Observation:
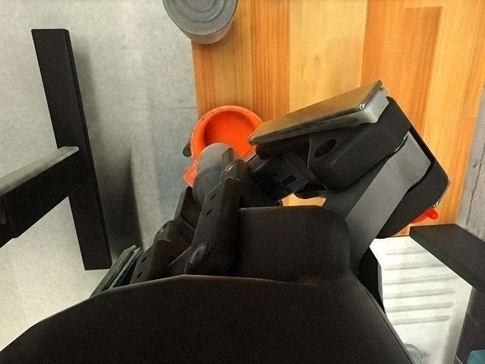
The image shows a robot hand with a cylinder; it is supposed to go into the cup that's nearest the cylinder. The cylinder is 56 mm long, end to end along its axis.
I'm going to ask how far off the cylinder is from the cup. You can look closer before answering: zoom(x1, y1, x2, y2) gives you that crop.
zoom(160, 60, 330, 230)
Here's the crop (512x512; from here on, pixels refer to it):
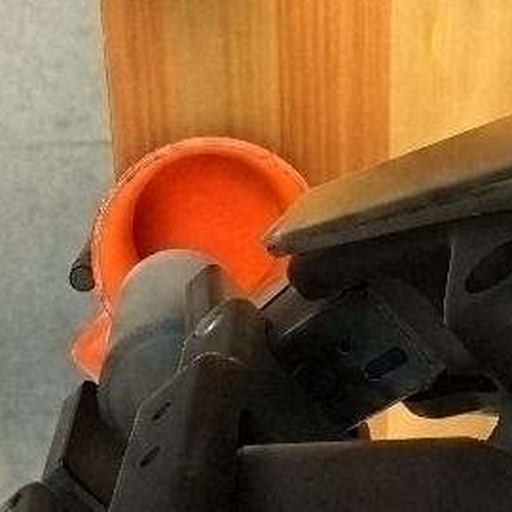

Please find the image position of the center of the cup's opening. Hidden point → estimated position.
[212, 260]

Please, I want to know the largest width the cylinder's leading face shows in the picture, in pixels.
126 px

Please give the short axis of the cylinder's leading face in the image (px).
120 px

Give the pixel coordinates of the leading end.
[179, 310]

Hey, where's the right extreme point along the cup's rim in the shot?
[324, 258]

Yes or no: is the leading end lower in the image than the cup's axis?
yes

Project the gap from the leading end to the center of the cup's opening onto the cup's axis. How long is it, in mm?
Unclear from nearly end-on: roughly 3 to 27 mm. A side view would help.

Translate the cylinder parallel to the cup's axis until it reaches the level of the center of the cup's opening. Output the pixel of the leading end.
[179, 287]

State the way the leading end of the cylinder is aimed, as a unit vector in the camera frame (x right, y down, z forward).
[-0.06, -0.34, 0.94]
